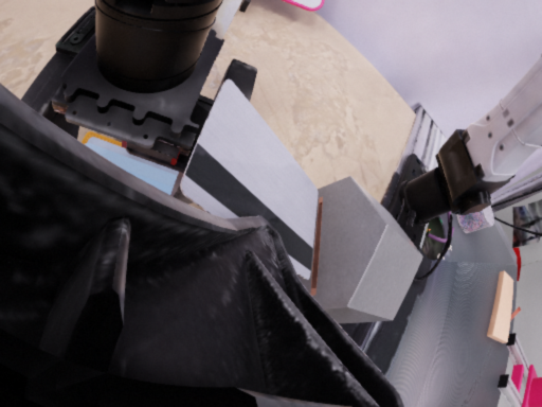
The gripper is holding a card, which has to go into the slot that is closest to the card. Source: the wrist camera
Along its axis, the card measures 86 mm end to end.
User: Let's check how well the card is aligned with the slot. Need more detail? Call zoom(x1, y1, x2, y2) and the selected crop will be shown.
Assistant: zoom(70, 87, 390, 407)
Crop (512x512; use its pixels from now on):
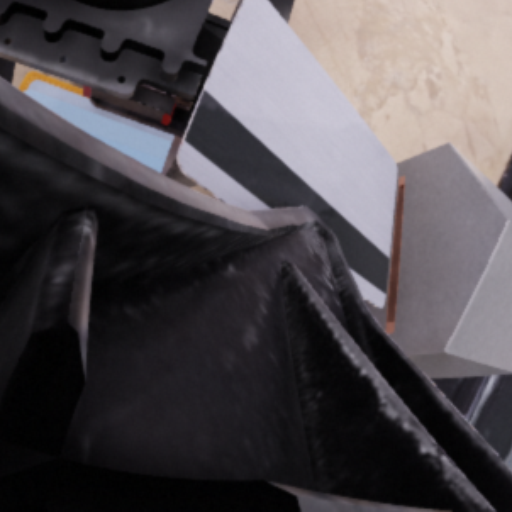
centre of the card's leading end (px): (391, 232)
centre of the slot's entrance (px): (396, 249)
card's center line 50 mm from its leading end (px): (309, 150)
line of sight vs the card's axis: 35.6 degrees
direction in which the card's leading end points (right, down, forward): [0.52, 0.49, 0.69]
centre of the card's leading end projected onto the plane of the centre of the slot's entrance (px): (421, 250)

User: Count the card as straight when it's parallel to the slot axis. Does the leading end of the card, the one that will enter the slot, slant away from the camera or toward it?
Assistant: away

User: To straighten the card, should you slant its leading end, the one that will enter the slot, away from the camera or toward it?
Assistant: toward

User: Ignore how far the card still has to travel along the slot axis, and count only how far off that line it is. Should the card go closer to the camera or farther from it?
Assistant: Farther

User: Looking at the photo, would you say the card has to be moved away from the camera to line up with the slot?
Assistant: Yes
